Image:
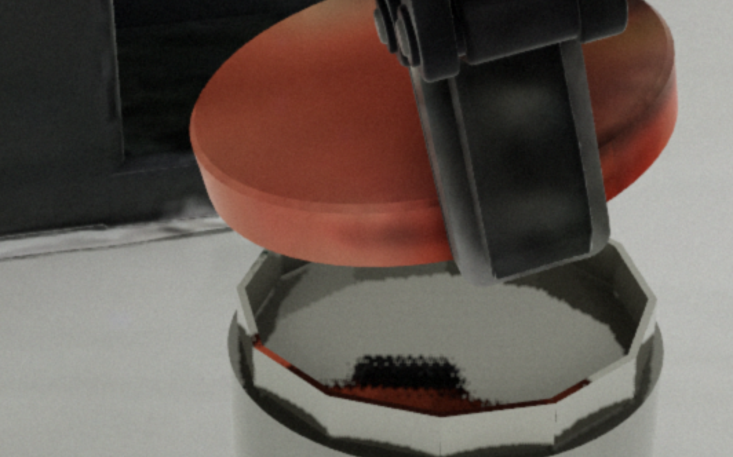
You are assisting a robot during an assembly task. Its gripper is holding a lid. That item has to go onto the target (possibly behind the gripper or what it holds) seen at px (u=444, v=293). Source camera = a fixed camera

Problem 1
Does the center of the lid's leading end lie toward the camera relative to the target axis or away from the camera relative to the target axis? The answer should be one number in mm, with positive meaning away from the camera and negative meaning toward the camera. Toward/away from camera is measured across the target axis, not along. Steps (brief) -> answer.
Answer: Lower end at [437, 130], target at [444, 293]
Gap along the axis ≈ 29.0 mm
Pushed straight on, it lands at [434, 284]
Its miss has a component of 8.1 px away from the camera
Scale that way ≈ 3.21 px/mm
Offset = 8.1 / 3.21 = 2.5 mm
Final answer: 2.5

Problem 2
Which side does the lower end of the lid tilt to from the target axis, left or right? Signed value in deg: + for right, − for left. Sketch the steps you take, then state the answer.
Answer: Lower end at [437, 130]
10 mm back along its center line: [426, 76]
If it were straight, that would be at [438, 74]
The difference has a component of 12.1 px left
At about 6.4 px/mm, that's 12.1 / 6.4 = 1.9 mm
Its top leans asin(1.9 / 10) = 11° that way, so its lower end points right
Final answer: 11

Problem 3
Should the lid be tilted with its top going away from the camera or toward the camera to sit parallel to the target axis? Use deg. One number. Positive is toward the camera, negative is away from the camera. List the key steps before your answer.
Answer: Lower end at [437, 130]
10 mm back along its center line: [426, 76]
If it were straight, that would be at [438, 74]
The difference has a component of 1.1 px toward the camera
At about 2.8 px/mm, that's 1.1 / 2.8 = 0.4 mm
Its top leans asin(0.4 / 10) = 2° that way, so its lower end points away from the camera
Final answer: -2

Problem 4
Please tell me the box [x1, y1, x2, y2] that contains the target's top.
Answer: [239, 192, 654, 413]

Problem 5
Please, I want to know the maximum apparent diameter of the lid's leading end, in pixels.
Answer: 478 px

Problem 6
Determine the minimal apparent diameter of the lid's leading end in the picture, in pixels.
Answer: 235 px

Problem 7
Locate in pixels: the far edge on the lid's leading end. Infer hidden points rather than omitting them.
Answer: [438, 23]

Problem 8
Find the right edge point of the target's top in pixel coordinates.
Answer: [654, 298]

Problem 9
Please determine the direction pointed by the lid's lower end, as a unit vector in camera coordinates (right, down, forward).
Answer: [0.22, 0.83, 0.51]

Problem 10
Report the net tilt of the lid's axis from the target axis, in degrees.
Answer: 11°
